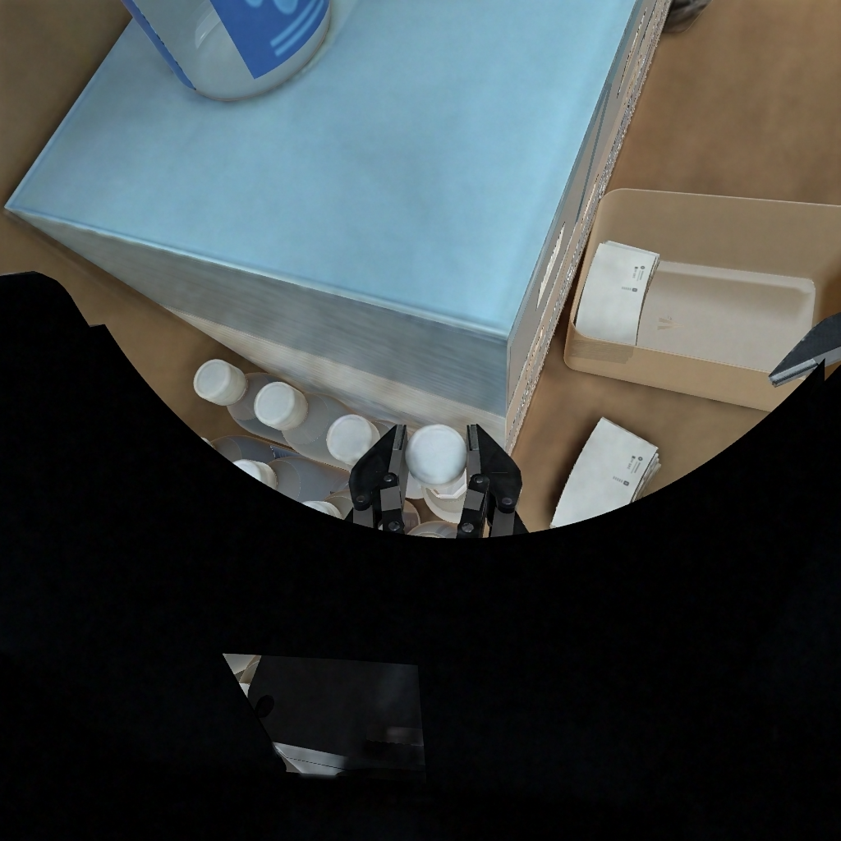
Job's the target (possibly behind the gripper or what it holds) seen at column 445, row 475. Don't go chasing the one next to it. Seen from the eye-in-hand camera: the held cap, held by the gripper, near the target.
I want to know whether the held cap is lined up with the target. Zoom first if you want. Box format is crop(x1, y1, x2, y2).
crop(400, 410, 510, 520)
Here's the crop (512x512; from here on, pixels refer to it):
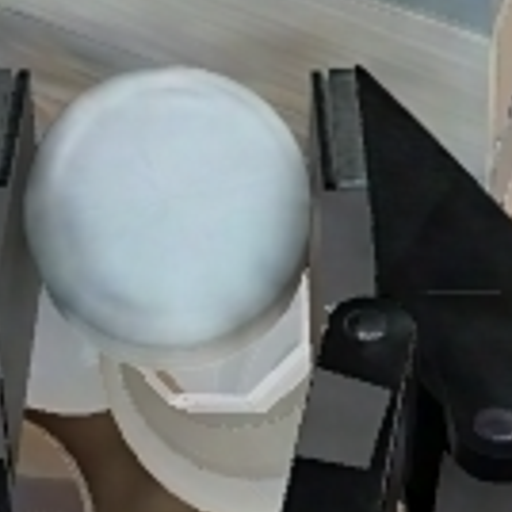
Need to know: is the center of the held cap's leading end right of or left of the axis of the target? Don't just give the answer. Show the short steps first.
Leading end at (171, 233), target at (212, 304)
Gap along the axis ≈ 19.4 mm
Pushed straight on, it lands at (197, 257)
Its miss has a component of 13.8 px left
Scale that way ≈ 7.76 px/mm
Offset = 13.8 / 7.76 = 1.8 mm
So: left
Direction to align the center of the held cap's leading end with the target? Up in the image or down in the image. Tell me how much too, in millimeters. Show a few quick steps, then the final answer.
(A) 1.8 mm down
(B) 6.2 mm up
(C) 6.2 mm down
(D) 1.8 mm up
Leading end at (171, 233), target at (212, 304)
Gap along the axis ≈ 19.4 mm
Pushed straight on, it lands at (197, 257)
Its miss has a component of 48.3 px up in the image
Scale that way ≈ 7.84 px/mm
Offset = 48.3 / 7.84 = 6.2 mm
So: C
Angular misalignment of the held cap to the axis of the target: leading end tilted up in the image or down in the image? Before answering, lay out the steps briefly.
Leading end at (171, 233)
10 mm back along its center line: (168, 214)
If it were straight, that would be at (156, 219)
The difference has a component of 4.7 px up in the image
At about 8.86 px/mm, that's 4.7 / 8.86 = 0.5 mm
Its back end leans asin(0.5 / 10) = 3° that way, so its leading end points down in the image
So: down
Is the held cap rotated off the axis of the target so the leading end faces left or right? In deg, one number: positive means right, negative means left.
-8
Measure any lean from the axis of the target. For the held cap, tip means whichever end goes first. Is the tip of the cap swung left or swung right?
It's swung left.
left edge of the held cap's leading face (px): (34, 234)
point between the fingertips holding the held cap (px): (172, 170)
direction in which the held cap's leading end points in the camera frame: [0.07, 0.31, 0.95]
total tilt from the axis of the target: 9°
